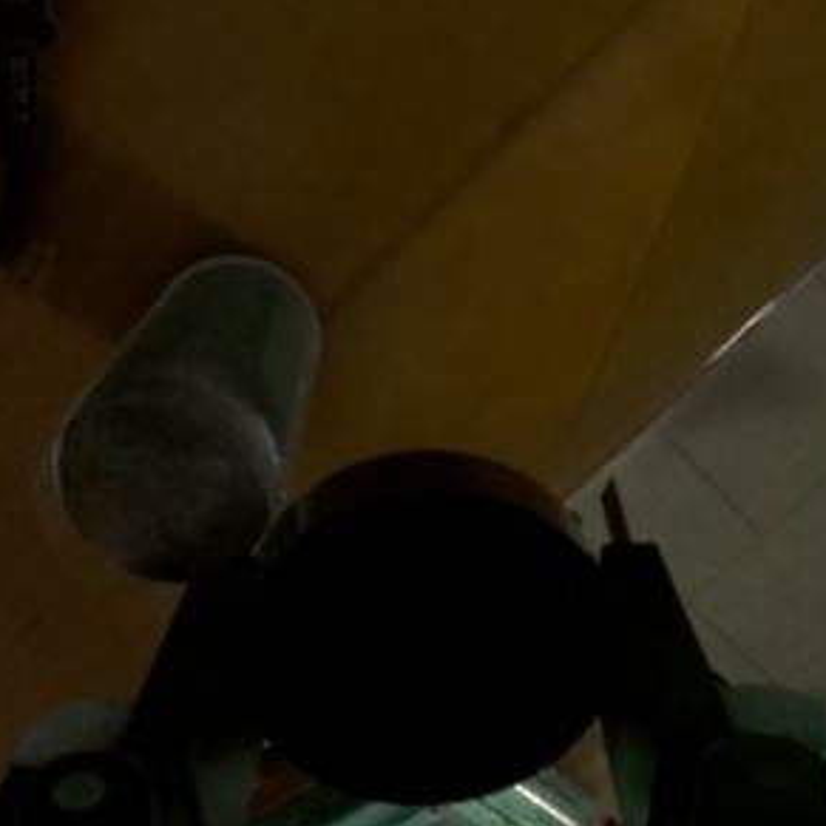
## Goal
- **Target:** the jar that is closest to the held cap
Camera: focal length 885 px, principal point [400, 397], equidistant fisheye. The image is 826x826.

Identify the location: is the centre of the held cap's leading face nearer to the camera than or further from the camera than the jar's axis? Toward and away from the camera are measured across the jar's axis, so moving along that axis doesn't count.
Nearer
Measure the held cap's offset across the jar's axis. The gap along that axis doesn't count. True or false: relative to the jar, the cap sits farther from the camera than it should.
False
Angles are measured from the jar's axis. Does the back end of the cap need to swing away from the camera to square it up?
Yes
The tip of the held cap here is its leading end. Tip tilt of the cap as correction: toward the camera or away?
As correction, the tip should be tilted 5° toward the camera.
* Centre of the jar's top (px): [161, 492]
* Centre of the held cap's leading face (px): [423, 612]
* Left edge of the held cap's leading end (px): [249, 576]
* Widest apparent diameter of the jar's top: 219 px
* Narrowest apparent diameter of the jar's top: 184 px
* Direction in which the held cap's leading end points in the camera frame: [-0.04, -0.31, 0.95]
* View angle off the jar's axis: 32 deg
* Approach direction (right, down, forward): [-0.01, -0.38, 0.92]
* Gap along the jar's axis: 36 mm
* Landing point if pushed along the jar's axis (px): [416, 480]
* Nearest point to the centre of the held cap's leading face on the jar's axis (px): [102, 620]
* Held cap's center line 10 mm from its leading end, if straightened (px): [426, 662]
